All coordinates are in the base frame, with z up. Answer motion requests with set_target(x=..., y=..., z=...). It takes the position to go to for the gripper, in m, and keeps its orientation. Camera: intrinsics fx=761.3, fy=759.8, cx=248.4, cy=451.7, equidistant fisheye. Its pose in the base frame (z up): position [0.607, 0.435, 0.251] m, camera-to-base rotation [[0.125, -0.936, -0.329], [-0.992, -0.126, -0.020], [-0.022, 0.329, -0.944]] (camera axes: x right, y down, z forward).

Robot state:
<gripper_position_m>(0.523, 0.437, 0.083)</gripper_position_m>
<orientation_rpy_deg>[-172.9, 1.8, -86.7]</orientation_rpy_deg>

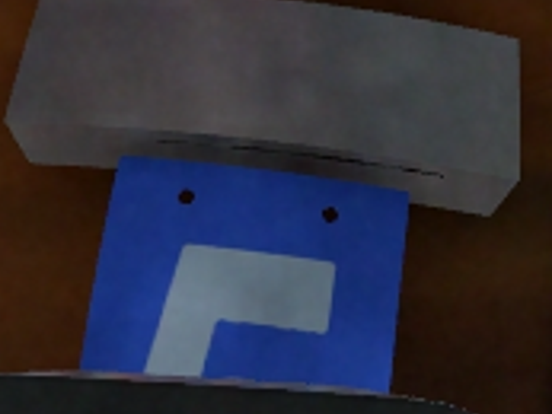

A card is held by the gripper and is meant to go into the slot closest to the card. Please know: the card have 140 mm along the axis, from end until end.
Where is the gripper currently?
(0.523, 0.437, 0.083)
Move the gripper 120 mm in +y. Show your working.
Now at (0.523, 0.437, 0.083)
Move by (0.000, 0.120, 0.000)
x: 0.523 + 0.000 = 0.523
y: 0.437 + 0.120 = 0.557
z: 0.083 + 0.000 = 0.083
Answer: set_target(x=0.523, y=0.557, z=0.083)
